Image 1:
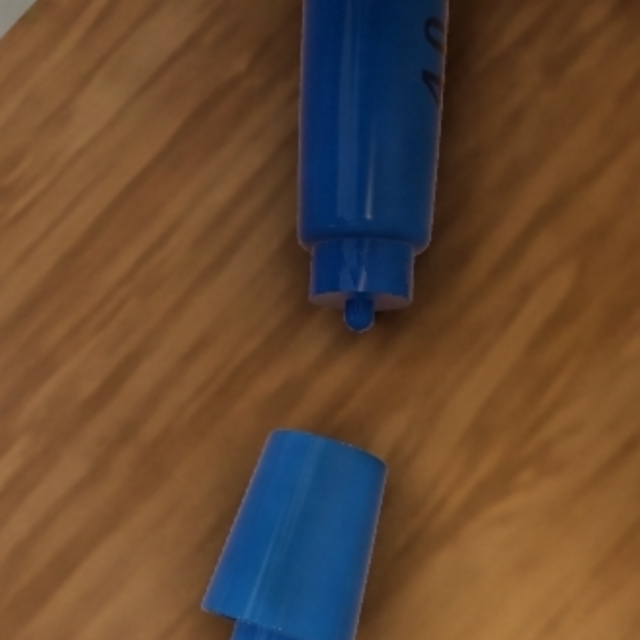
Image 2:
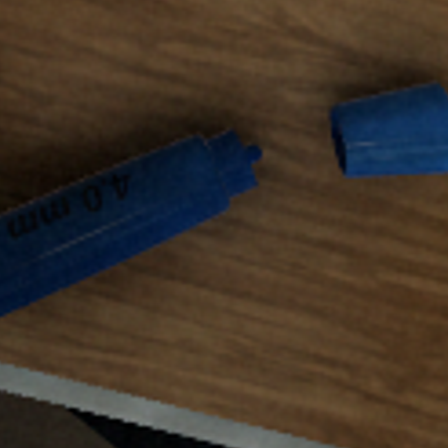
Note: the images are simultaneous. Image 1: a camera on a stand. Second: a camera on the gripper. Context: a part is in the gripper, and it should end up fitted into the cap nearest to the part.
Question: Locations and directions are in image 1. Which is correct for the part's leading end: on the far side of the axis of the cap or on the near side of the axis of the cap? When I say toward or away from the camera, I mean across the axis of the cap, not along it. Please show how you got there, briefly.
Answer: Image 1: leading end at [358, 331], cap at [328, 449]
Image 2: leading end at [261, 149], cap at [337, 140]
Let g be the gap along the axis, d the offset away from image 1's camera, and s the offset to the right in image 1
s ≈ -0.6 mm
In image 1 it looks 14.8 mm out along the axis: 0.98 g - 0.18 d = 14.8
In image 2 it looks -0.4 mm across the axis (down is positive): -0.43 d - 0.9 s = -0.4
Solving: g = 15.5 mm, d = 2.2 mm
=> Far side

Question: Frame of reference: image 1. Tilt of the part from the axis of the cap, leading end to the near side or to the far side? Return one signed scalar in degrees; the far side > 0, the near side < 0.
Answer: 7

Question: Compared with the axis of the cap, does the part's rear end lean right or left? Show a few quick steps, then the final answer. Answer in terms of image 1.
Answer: Leading end at [358, 331]
30 mm back along its center line: [370, 92]
If it were straight, that would be at [423, 111]
The difference has a component of 56.0 px left
At about 8.07 px/mm, that's 56.0 / 8.07 = 6.9 mm
Its rear end leans asin(6.9 / 30) = 13° that way, so its leading end points right
=> Left

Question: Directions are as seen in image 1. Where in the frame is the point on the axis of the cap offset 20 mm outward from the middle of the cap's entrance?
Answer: [375, 292]

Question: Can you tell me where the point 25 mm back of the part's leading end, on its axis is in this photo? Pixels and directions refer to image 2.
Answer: [150, 198]

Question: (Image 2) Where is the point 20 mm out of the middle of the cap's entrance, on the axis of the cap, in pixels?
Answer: [240, 154]

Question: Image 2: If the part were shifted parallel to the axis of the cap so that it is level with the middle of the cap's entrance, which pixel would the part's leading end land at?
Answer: [335, 139]

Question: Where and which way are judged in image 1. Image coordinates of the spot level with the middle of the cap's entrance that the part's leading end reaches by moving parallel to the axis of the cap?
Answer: [322, 451]

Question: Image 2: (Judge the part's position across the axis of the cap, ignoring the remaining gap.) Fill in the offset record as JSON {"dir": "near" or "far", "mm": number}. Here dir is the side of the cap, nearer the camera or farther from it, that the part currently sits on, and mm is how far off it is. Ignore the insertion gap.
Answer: {"dir": "far", "mm": 2.2}

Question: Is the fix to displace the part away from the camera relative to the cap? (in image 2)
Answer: No
